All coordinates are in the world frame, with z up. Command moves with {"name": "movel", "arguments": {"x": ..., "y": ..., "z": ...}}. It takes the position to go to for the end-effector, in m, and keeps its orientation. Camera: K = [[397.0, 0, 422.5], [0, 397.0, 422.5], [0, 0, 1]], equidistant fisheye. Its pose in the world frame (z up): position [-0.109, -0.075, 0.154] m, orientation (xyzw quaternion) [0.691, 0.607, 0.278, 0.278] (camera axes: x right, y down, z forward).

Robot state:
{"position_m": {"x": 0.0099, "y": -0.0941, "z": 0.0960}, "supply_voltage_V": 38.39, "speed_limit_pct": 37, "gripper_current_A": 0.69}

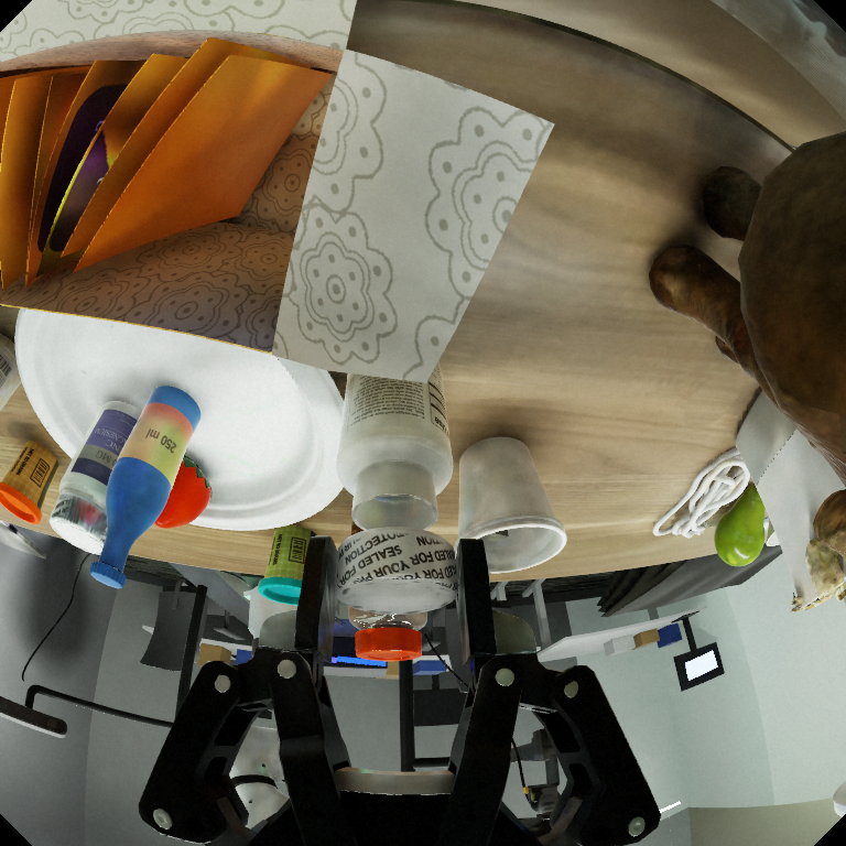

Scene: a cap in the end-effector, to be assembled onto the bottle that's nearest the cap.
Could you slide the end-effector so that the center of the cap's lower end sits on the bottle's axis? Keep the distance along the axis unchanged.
{"name": "movel", "arguments": {"x": 0.0120, "y": -0.0948, "z": 0.0960}}
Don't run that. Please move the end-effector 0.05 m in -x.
{"name": "movel", "arguments": {"x": -0.0401, "y": -0.0941, "z": 0.0960}}
